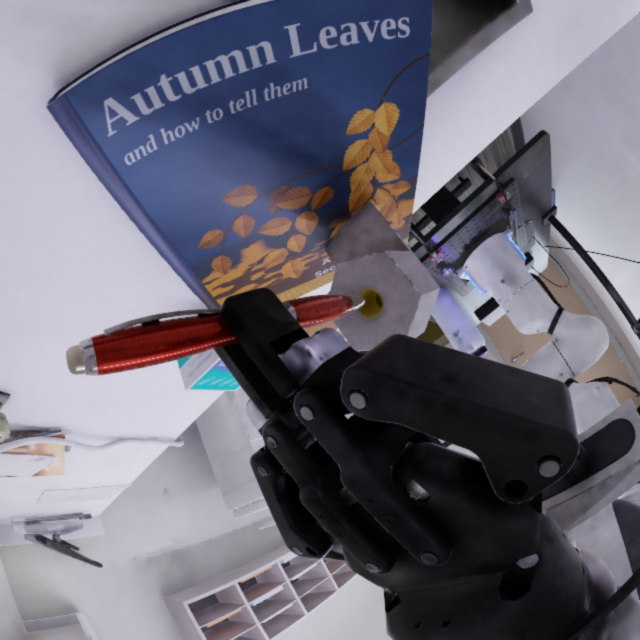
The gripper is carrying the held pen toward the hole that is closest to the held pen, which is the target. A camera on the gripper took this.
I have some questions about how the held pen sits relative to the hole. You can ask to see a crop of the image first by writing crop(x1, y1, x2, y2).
crop(310, 230, 420, 340)
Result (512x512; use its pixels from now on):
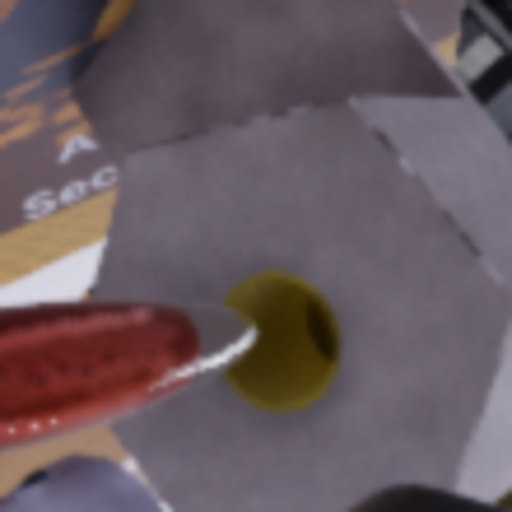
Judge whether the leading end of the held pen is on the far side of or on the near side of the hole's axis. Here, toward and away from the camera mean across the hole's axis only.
near side
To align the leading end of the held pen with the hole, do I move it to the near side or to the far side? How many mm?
2.9 mm to the far side
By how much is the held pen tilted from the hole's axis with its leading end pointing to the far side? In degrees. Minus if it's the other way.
-7
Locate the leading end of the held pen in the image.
(244, 332)
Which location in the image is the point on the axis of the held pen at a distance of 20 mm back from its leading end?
(133, 353)
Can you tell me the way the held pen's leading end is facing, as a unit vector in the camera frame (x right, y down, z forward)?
[0.67, -0.15, 0.73]
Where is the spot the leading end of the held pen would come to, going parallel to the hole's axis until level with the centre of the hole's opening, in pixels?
(291, 318)
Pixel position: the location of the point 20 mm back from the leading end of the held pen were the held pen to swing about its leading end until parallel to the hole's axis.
(154, 358)
